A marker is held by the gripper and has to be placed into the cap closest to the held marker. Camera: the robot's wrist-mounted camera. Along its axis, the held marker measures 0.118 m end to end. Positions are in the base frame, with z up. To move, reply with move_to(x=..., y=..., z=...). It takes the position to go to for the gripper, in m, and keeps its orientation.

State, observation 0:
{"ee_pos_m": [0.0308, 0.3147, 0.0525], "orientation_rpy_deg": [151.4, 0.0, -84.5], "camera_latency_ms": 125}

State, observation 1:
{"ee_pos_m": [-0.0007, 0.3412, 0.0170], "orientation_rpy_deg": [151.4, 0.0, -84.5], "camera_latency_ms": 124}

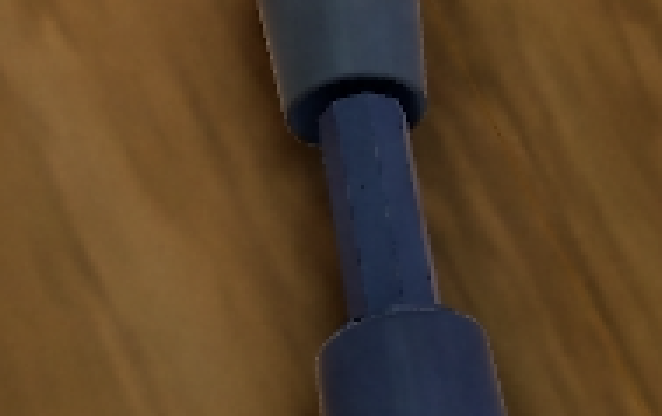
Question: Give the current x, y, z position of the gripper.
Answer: [-0.0007, 0.3412, 0.0170]
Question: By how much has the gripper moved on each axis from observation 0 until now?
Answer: [-0.0315, 0.0265, -0.0355]
